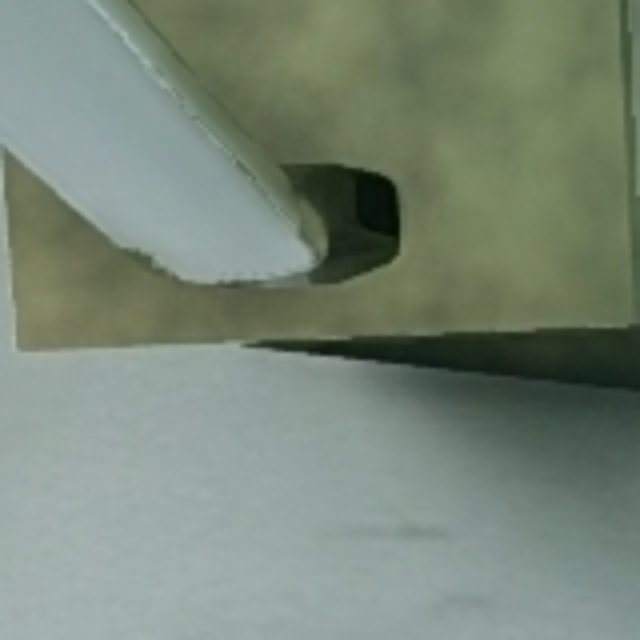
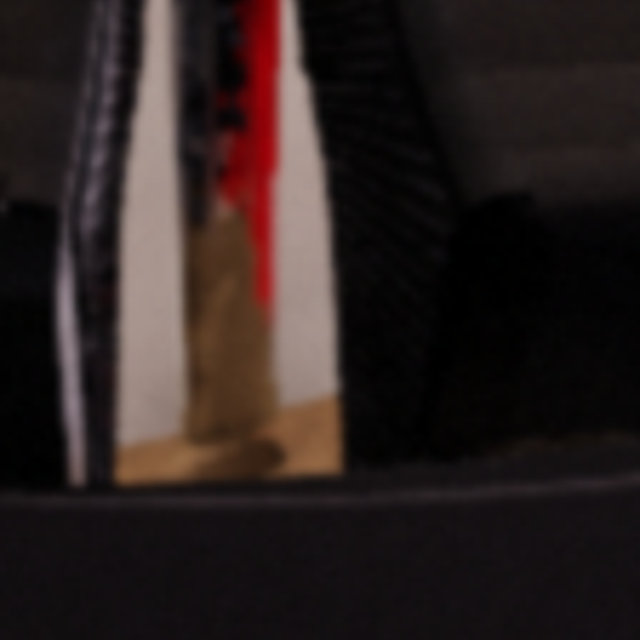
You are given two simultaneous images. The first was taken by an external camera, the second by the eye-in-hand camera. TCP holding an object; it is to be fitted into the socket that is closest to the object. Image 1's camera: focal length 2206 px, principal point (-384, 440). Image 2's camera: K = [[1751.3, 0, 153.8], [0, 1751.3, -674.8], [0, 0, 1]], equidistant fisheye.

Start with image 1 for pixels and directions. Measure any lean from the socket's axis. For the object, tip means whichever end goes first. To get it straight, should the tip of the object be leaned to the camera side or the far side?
Lean it 9° to the camera side.

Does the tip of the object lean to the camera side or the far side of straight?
It leans to the far side, by 9°.

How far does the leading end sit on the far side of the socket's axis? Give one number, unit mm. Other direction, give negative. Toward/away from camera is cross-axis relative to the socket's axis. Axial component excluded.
1

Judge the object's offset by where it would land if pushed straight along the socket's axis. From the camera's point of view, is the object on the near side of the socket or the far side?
The far side.

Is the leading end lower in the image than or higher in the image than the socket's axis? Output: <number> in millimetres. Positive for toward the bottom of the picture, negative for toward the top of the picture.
1

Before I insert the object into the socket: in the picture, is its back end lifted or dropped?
Lifted

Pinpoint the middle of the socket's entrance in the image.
(281, 226)

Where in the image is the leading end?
(241, 254)

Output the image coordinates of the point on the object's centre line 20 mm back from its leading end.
(147, 164)

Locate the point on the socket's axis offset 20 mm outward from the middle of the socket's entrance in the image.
(160, 253)

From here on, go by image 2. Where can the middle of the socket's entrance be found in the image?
(224, 464)

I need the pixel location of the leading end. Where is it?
(230, 430)

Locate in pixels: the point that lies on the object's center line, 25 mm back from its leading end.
(229, 322)

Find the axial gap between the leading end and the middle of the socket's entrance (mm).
4 mm

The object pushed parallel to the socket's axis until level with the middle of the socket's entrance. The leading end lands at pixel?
(230, 454)

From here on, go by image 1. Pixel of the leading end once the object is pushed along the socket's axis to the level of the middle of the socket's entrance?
(262, 249)

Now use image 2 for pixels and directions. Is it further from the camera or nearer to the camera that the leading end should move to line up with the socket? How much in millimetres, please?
nearer, 2 mm

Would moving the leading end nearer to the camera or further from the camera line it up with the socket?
nearer
